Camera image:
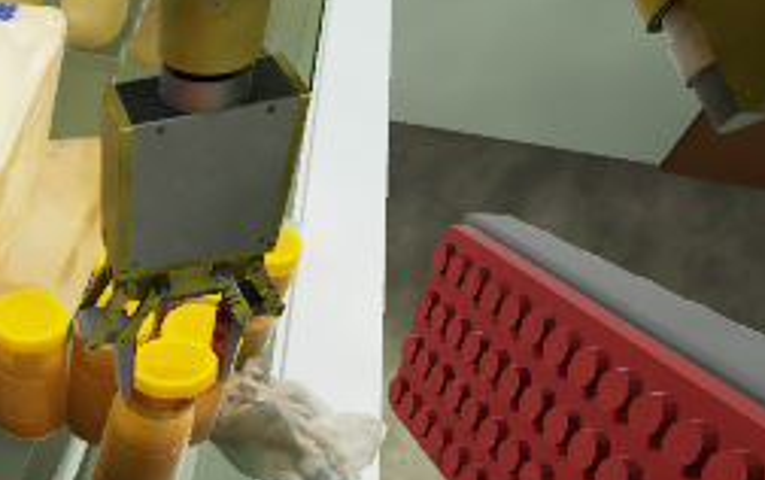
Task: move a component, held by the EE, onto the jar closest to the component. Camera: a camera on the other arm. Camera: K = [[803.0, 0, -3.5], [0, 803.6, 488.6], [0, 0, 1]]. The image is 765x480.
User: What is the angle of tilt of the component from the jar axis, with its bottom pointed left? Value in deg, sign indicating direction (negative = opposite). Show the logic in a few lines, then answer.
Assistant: Bottom at [172, 373]
10 mm back along its center line: [172, 360]
If it were straight, that would be at [175, 362]
The difference has a component of 3.1 px left
At about 1.5 px/mm, that's 3.1 / 1.5 = 2.1 mm
Its rear end leans asin(2.1 / 10) = 12° that way, so its bottom points right
=> -12

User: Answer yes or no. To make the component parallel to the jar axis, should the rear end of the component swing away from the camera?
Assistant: No

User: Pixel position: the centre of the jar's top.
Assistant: [159, 386]

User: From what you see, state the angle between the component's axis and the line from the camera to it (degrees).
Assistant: 56°

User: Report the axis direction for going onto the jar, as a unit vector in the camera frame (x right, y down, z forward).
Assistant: [-0.02, 0.59, 0.81]

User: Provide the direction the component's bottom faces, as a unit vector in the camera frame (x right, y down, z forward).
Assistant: [0.13, 0.74, 0.66]

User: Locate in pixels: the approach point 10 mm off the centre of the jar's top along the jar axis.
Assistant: [161, 376]

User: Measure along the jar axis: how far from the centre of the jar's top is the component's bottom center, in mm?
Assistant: Hard to tell from this far: probably 0 to 24 mm. A closer look would settle it.

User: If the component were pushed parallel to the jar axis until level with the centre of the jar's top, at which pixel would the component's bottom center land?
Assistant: [168, 385]
